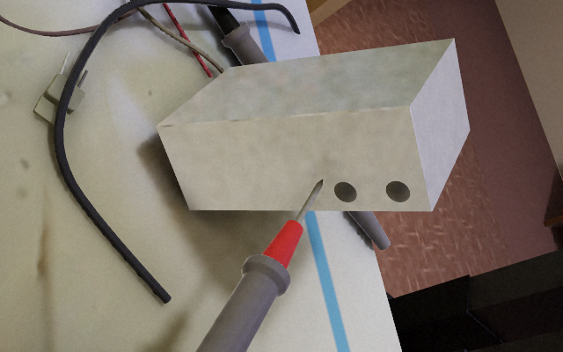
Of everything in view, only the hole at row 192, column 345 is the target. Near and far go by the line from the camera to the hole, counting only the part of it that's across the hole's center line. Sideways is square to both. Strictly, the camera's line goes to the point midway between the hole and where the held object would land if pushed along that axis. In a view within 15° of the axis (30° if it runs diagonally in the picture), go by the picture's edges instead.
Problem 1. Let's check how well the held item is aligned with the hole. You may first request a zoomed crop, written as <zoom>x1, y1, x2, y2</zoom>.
<zoom>260, 130, 380, 250</zoom>
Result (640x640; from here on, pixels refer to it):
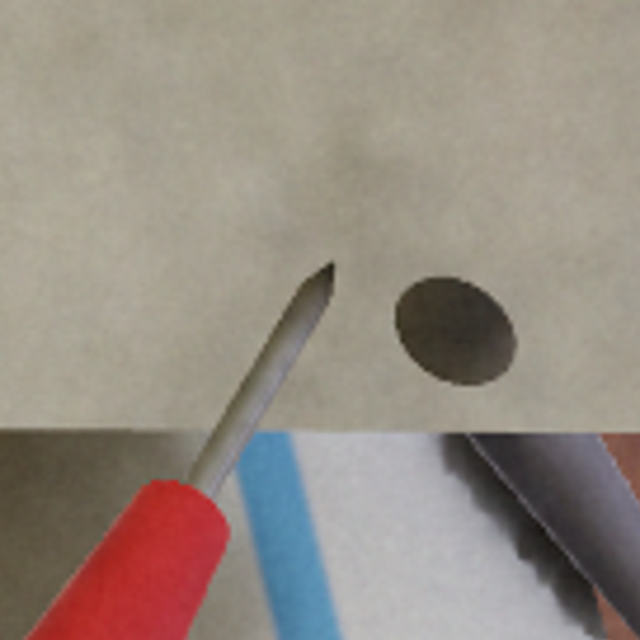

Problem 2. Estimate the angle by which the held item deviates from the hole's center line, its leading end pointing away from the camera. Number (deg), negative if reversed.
-7.0

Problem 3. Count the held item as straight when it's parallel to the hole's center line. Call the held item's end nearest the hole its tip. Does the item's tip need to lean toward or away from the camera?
It needs to lean away from the camera.

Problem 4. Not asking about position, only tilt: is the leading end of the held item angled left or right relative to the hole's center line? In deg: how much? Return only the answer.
left, 4.0°

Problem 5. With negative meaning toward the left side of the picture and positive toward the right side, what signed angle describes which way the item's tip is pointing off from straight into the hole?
-4.0°

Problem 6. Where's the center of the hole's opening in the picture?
(454, 331)

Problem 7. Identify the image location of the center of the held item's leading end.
(335, 259)

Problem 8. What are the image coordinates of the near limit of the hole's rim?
(484, 290)

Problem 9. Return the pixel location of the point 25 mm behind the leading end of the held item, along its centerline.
(160, 552)

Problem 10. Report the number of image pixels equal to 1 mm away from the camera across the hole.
13.3

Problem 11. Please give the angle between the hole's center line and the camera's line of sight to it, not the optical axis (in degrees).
39.7°

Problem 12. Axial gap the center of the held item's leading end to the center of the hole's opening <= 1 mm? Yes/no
yes

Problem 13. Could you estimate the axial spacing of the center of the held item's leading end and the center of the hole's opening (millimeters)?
0.1 mm

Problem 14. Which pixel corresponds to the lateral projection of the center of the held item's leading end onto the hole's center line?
(454, 332)

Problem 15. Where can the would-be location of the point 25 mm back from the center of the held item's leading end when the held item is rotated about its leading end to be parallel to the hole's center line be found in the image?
(155, 503)

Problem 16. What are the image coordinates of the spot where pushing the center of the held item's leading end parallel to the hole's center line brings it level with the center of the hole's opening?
(336, 258)
